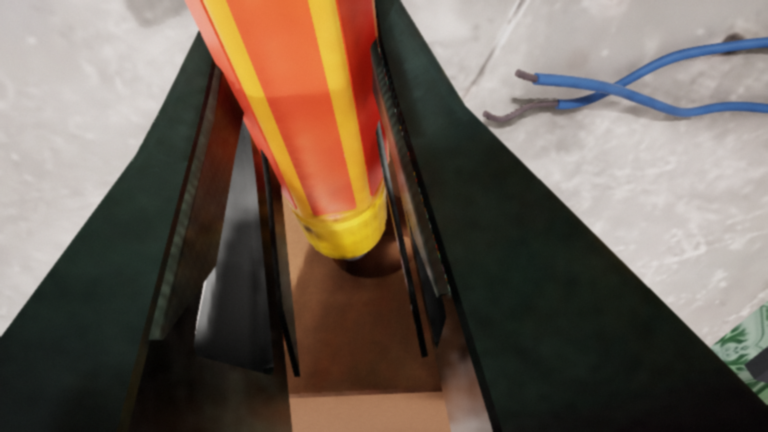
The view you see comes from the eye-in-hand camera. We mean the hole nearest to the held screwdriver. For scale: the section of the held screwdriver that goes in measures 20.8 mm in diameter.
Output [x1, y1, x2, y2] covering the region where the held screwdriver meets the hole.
[110, 0, 540, 430]
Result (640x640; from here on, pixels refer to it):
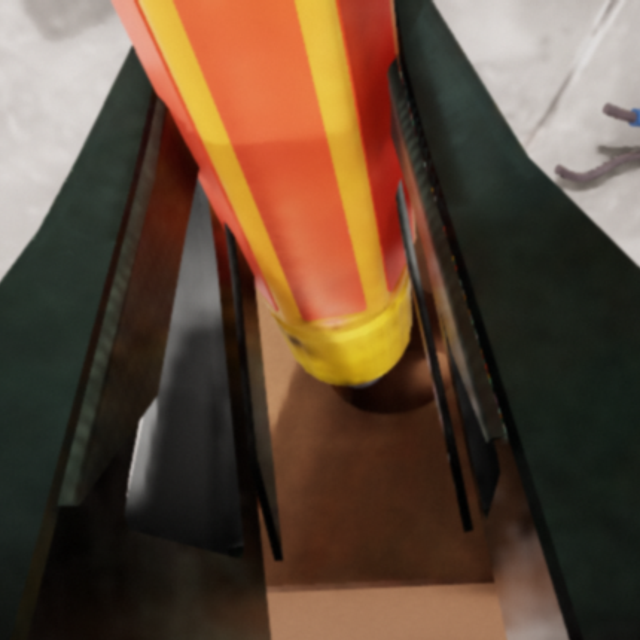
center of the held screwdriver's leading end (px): (360, 362)
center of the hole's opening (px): (395, 348)
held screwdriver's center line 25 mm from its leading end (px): (340, 297)
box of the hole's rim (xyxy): [324, 288, 467, 414]
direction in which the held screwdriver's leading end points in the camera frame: [0.07, 0.44, 0.89]
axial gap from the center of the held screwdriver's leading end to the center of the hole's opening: 1.2 mm
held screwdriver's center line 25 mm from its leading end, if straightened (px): (326, 278)
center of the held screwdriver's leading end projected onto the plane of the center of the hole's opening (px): (361, 366)

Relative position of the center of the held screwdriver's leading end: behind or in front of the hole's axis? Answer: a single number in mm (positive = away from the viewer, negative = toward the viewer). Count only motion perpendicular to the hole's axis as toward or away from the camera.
-1.3

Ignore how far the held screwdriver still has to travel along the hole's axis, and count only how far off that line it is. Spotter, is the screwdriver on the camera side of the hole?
Yes

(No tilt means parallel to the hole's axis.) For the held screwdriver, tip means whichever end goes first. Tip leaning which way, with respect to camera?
Away from the camera.

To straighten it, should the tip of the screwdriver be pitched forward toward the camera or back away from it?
The tip should be pitched forward toward the camera.

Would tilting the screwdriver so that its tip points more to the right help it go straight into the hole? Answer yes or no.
yes

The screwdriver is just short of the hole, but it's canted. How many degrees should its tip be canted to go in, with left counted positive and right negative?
-3°

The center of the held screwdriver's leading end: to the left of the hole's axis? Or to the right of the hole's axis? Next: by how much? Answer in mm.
left, 6.8 mm

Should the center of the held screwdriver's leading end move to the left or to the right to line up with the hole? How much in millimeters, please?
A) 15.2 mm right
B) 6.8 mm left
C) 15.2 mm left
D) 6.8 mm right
D
